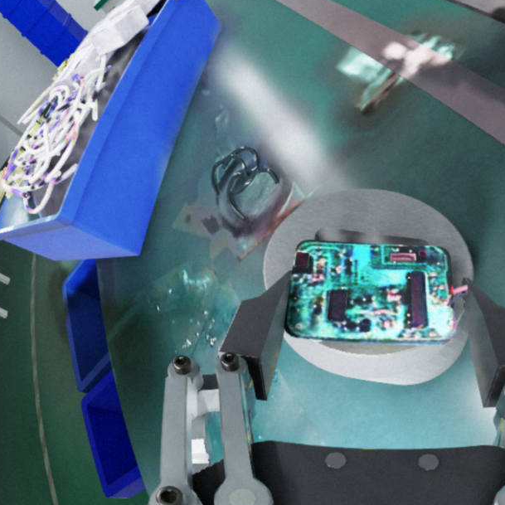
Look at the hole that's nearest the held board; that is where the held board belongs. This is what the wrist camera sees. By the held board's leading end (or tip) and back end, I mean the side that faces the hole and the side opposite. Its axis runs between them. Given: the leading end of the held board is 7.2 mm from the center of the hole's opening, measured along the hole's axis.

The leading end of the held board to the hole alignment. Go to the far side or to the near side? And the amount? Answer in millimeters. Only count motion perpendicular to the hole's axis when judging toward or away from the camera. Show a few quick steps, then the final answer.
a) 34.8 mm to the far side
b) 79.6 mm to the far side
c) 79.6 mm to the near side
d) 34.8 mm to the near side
Leading end at (372, 314), hole at (369, 259)
Gap along the axis ≈ 7.2 mm
Pushed straight in, it lands at (371, 322)
Its miss has a component of 62.3 px to the near side
Scale that way ≈ 1.79 px/mm
Offset = 62.3 / 1.79 = 34.8 mm
Answer: a
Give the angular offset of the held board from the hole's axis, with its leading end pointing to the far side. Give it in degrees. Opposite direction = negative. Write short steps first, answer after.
Leading end at (372, 314)
20 mm back along its center line: (374, 295)
If it were straight, that would be at (374, 289)
The difference has a component of 5.2 px to the near side
At about 2.16 px/mm, that's 5.2 / 2.16 = 2.4 mm
Its back end leans asin(2.4 / 20) = 7° that way, so its leading end points to the far side
Answer: 7
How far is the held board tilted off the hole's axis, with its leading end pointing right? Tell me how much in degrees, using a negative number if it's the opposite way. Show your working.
Leading end at (372, 314)
20 mm back along its center line: (374, 295)
If it were straight, that would be at (374, 289)
The difference has a component of 0.1 px left
At about 2.62 px/mm, that's 0.1 / 2.62 = 0.0 mm
Its back end leans asin(0.0 / 20) = 0° that way
Answer: 0
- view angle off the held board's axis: 23°
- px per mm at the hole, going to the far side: 1.6
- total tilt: 7°
